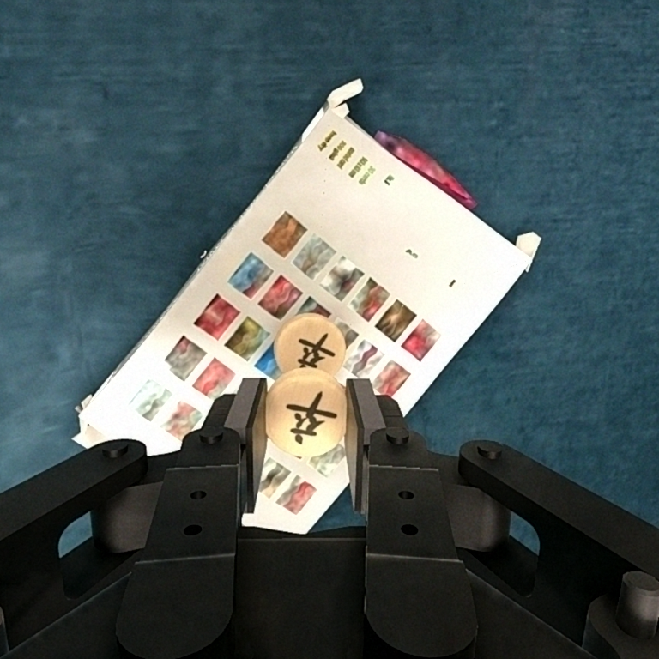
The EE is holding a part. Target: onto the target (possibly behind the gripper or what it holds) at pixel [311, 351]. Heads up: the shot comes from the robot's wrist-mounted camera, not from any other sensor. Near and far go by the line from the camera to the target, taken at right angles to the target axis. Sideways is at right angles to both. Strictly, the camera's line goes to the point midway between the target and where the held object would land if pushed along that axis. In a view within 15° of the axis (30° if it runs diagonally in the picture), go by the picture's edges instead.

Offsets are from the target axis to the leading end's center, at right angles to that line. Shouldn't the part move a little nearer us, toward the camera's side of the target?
Yes
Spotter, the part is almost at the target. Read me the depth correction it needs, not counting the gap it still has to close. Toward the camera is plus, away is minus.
+7.7 mm
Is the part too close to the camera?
No.
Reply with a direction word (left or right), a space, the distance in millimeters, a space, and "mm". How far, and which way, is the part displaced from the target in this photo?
left 10.0 mm
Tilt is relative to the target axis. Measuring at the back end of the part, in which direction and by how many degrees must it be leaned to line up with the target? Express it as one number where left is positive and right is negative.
-7°
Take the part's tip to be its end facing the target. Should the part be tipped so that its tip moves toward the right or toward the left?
Its tip should move toward the left.
